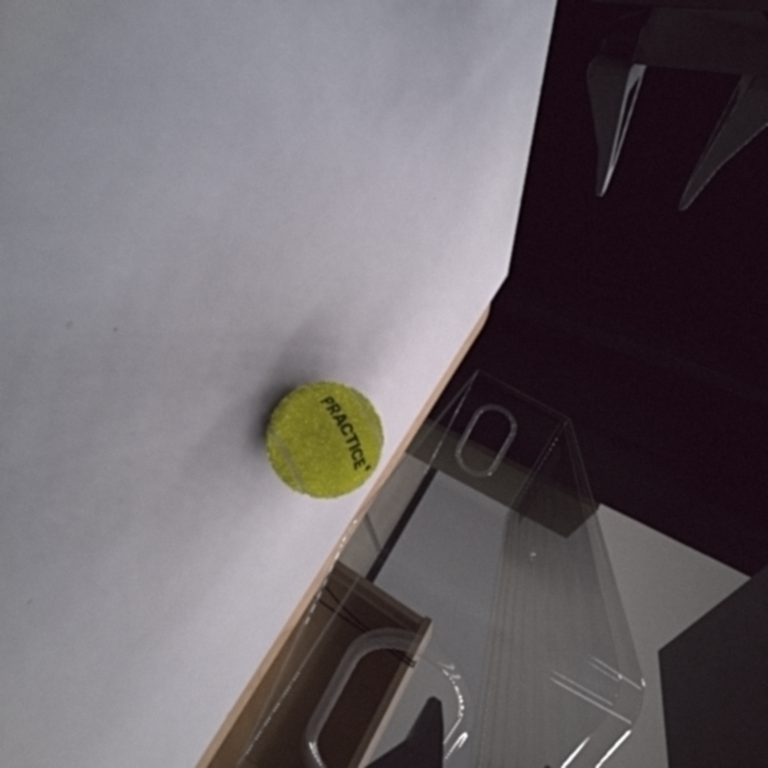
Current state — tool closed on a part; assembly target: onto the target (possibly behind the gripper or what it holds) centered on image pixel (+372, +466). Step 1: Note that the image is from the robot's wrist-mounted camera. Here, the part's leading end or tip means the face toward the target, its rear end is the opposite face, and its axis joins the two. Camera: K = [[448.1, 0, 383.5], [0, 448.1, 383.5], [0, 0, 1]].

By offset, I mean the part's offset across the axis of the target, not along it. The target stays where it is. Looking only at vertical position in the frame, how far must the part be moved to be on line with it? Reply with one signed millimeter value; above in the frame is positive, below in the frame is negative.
-1.5 mm

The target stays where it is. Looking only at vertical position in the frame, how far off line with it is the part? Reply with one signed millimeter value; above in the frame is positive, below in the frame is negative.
+1.5 mm

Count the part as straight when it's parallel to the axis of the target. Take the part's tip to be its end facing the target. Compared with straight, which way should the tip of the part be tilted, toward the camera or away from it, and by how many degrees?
Away from the camera, 8.8°
